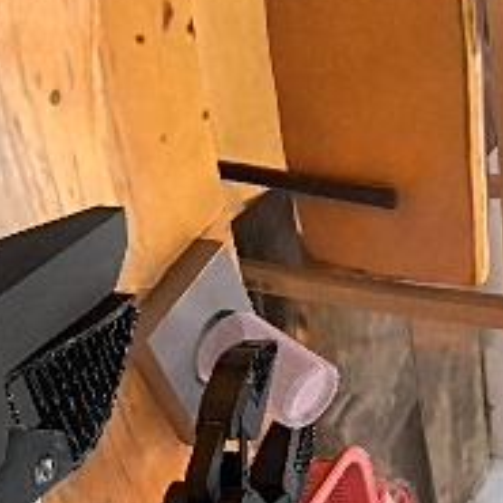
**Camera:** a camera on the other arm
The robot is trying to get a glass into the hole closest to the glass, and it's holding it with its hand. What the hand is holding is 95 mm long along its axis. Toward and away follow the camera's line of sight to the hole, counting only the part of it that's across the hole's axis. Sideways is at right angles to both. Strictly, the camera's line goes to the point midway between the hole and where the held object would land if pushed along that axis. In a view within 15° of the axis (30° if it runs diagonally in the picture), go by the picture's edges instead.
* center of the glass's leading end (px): (229, 347)
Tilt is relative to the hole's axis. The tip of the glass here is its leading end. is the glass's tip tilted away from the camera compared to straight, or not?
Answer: yes
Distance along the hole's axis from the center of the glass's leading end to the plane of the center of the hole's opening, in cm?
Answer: Can't tell exactly from this far: probably 0.00 to 5.80 cm. A closer look would settle it.
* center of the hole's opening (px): (219, 349)
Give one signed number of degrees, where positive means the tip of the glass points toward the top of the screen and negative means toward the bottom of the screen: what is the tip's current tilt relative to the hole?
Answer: 14.0
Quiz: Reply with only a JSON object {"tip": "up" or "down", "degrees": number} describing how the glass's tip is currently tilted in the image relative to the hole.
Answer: {"tip": "up", "degrees": 14.0}
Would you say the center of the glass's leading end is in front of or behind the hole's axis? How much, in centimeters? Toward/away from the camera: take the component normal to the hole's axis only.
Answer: Can't tell exactly from this view: probably between 1.60 cm in front and 0.10 cm in front. A closer look or another angle would help.
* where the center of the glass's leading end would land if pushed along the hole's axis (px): (216, 344)
